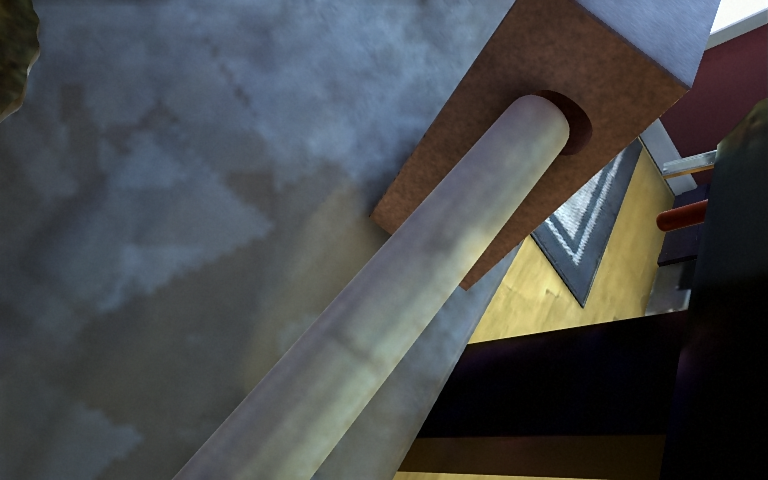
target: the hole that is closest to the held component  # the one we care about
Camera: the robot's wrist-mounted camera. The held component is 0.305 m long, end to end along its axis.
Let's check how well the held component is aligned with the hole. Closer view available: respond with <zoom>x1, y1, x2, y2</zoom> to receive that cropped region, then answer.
<zoom>420, 0, 690, 270</zoom>
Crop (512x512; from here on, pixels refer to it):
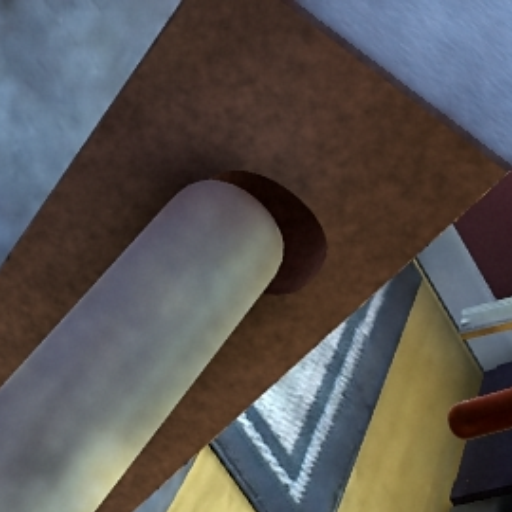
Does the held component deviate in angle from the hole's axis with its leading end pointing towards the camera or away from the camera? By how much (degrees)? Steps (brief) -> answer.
Leading end at (240, 215)
30 mm back along its center line: (64, 430)
If it were straight, that would be at (115, 421)
The difference has a component of 37.1 px away from the camera
At about 9.46 px/mm, that's 37.1 / 9.46 = 3.9 mm
Its back end leans asin(3.9 / 30) = 7° that way, so its leading end points towards the camera
Final answer: towards, 7°
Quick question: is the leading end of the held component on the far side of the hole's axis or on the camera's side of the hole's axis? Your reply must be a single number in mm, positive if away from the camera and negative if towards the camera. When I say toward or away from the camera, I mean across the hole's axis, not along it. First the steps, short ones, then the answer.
Leading end at (240, 215), hole at (255, 234)
Gap along the axis ≈ 1.4 mm
Pushed straight in, it lands at (245, 207)
Its miss has a component of 18.4 px towards the camera
Scale that way ≈ 9.67 px/mm
Offset = 18.4 / 9.67 = 1.9 mm
Final answer: -1.9
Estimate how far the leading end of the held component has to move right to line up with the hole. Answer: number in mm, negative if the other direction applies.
2.0
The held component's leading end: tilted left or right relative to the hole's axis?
right
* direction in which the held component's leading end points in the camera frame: [0.58, -0.64, 0.51]
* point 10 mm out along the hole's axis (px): (221, 294)
